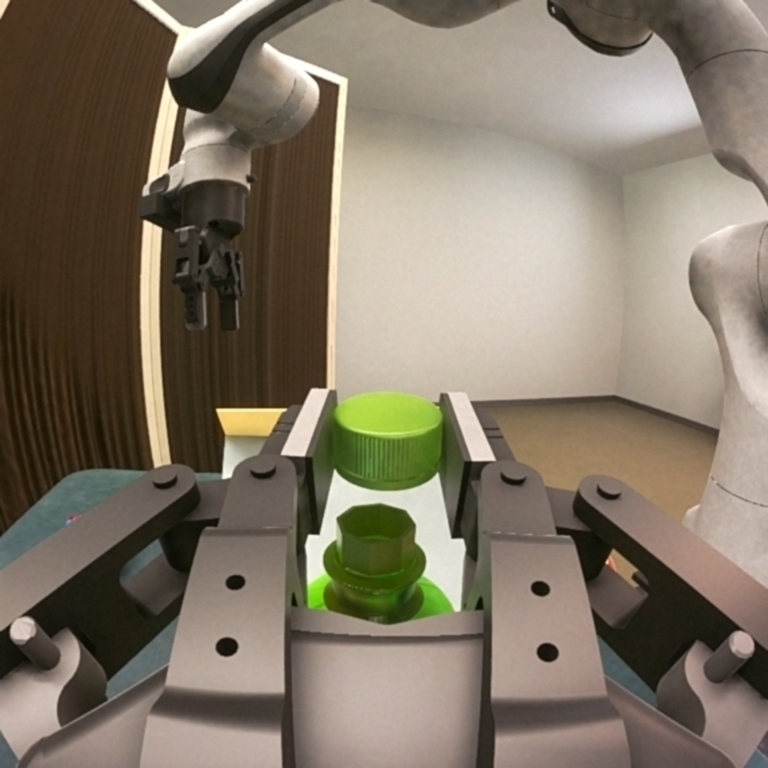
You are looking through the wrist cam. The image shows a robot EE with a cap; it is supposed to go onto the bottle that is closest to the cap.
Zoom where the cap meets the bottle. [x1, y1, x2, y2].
[270, 380, 520, 630]
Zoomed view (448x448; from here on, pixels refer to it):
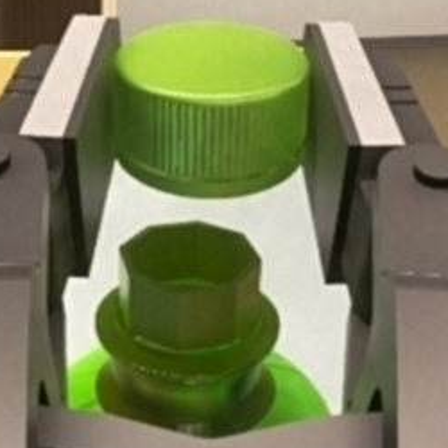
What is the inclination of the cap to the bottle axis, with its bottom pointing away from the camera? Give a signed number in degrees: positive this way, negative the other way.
8
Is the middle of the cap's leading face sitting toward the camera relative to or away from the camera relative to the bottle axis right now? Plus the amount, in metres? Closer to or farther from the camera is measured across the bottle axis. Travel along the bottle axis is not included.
0.0016 m toward
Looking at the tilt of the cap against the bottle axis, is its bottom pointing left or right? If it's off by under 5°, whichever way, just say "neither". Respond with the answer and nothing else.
neither
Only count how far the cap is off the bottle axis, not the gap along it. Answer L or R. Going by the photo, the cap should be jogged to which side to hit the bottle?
L
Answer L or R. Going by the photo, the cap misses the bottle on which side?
R
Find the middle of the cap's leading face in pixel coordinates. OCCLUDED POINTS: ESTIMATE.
(209, 145)
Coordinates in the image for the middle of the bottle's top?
(189, 254)
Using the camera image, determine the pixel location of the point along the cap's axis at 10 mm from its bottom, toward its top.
(210, 89)
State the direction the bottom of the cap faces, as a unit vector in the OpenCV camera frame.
[-0.02, 0.94, 0.33]
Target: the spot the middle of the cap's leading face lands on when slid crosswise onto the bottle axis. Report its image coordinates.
(192, 141)
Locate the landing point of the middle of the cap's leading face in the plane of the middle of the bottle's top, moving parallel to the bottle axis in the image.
(204, 259)
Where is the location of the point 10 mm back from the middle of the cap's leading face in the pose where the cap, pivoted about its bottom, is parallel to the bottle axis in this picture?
(211, 85)
